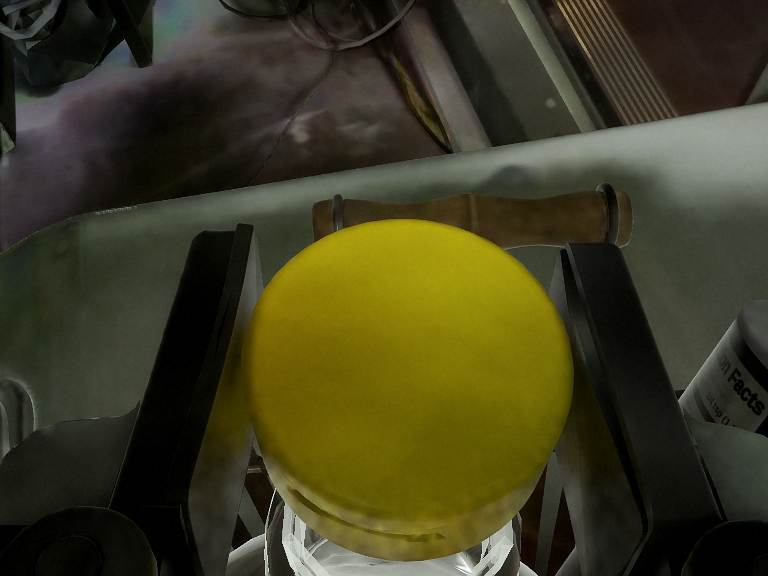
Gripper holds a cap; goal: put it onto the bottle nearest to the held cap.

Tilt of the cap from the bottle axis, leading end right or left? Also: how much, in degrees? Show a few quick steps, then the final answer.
Leading end at (403, 412)
10 mm back along its center line: (406, 376)
If it were straight, that would be at (407, 375)
The difference has a component of 1.2 px left
At about 9.29 px/mm, that's 1.2 / 9.29 = 0.1 mm
Its top leans asin(0.1 / 10) = 1° that way, so its leading end points right
=> 1° right
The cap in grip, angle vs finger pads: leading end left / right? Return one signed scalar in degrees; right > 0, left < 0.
1
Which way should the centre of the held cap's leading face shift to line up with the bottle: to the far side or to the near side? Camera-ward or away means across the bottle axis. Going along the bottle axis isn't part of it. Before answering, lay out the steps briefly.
Leading end at (403, 412), bottle at (397, 494)
Gap along the axis ≈ 7.0 mm
Pushed straight on, it lands at (400, 435)
Its miss has a component of 59.5 px to the far side
Scale that way ≈ 7.82 px/mm
Offset = 59.5 / 7.82 = 7.6 mm
=> Near side
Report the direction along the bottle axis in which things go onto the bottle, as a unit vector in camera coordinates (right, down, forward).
[-0.03, 0.53, 0.85]
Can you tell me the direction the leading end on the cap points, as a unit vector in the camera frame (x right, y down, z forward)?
[-0.01, 0.52, 0.86]
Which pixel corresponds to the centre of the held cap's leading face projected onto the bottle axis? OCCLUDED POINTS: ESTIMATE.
(400, 475)
